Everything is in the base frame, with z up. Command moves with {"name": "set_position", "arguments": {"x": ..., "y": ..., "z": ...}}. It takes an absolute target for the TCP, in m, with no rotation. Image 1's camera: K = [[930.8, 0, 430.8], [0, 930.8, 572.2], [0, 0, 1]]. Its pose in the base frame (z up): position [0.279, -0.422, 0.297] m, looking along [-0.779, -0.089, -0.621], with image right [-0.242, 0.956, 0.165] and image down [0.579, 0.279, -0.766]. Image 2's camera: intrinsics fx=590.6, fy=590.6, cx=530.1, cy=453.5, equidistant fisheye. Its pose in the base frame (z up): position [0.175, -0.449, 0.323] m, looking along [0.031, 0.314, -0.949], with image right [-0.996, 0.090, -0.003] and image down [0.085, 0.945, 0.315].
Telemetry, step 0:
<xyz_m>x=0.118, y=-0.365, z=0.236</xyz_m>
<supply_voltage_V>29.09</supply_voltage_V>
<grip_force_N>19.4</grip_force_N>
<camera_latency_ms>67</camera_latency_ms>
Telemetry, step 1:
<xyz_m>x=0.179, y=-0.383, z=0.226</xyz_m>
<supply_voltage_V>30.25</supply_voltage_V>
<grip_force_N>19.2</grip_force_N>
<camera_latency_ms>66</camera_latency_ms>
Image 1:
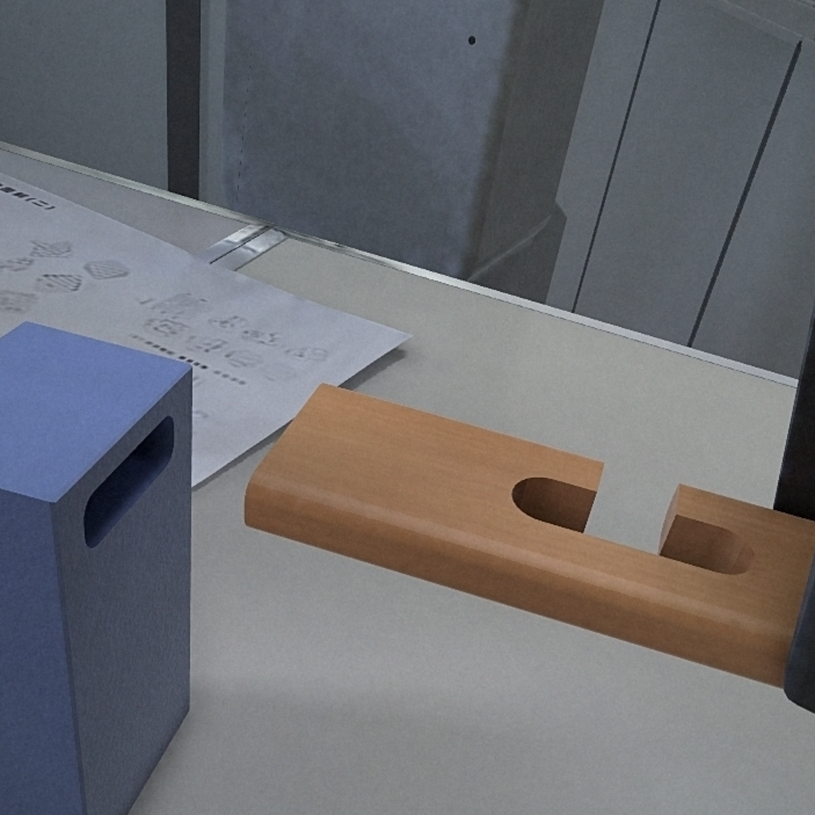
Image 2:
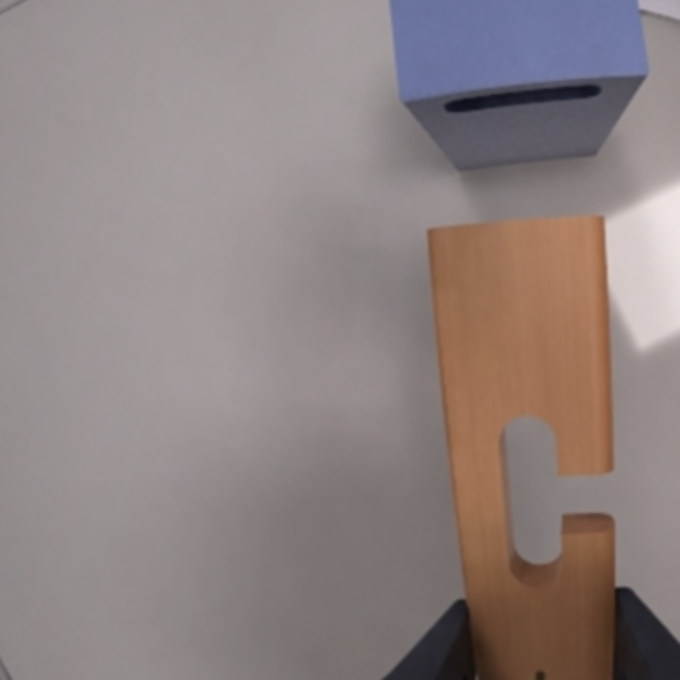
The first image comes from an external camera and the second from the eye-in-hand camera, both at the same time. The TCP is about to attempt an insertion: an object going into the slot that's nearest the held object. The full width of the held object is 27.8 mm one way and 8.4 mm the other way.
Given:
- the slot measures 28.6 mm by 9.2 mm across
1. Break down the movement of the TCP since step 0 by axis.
x=0.061, y=-0.018, z=-0.010

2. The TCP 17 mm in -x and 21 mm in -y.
{"name": "set_position", "arguments": {"x": 0.162, "y": -0.404, "z": 0.226}}
